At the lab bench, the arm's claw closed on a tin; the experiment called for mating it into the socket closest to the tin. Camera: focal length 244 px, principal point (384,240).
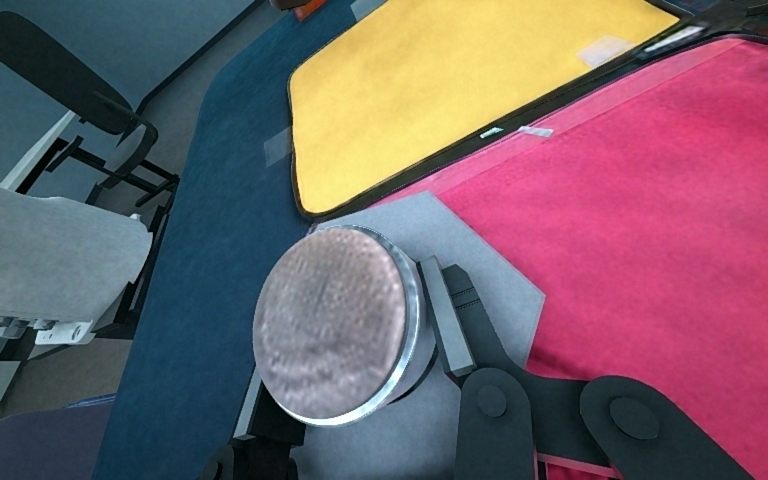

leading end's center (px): (363,316)
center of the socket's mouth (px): (369,318)
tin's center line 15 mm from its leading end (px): (343,314)
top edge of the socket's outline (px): (389,250)
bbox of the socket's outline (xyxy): [310, 249, 443, 407]
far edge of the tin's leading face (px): (307,300)
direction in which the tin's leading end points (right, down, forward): [0.39, 0.33, 0.86]
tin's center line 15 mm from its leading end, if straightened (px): (342,310)
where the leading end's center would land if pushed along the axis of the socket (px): (375,320)

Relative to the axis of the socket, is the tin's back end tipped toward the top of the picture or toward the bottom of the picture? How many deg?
3.9 degrees down

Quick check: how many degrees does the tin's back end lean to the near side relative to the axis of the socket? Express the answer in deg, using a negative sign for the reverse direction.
+3.0

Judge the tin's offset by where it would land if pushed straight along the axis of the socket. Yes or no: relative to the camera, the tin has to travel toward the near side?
No

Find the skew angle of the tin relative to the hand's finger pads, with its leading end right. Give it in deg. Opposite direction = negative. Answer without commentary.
-0.8
